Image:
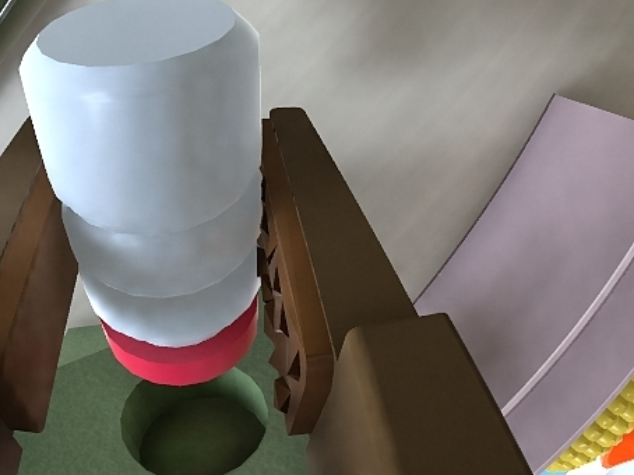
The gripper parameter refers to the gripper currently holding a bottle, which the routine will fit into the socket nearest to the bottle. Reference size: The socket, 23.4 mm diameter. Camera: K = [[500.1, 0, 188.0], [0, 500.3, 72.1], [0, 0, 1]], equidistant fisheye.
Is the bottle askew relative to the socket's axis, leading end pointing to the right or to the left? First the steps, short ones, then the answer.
Leading end at x=182, y=325
30 mm back along its center line: x=153, y=152
If it were straight, that would be at x=139, y=147
The difference has a component of 12.1 px to the right
At about 9.68 px/mm, that's 12.1 / 9.68 = 1.2 mm
Its rear end leans asin(1.2 / 30) = 2° that way, so its leading end points to the left
=> Left
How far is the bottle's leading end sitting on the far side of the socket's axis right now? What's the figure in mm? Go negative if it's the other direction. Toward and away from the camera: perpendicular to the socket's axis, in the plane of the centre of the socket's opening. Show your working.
Leading end at x=182, y=325, socket at x=193, y=416
Gap along the axis ≈ 18.7 mm
Pushed straight in, it lands at x=199, y=389
Its miss has a component of 24.8 px further from the camera
Scale that way ≈ 5.05 px/mm
Offset = 24.8 / 5.05 = 4.9 mm
=> +4.9
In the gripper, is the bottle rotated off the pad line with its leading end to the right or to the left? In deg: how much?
3° right
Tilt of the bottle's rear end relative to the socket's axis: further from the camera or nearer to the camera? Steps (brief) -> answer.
If it were straight, the bottle would be seen about 39° from end-on
It's seen about 36° from end-on
Its rear end leans 39 - 36 = 3° nearer to the camera, so its leading end points further from the camera
=> Nearer
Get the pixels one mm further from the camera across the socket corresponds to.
5.2
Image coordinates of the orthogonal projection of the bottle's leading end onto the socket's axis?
x=174, y=355
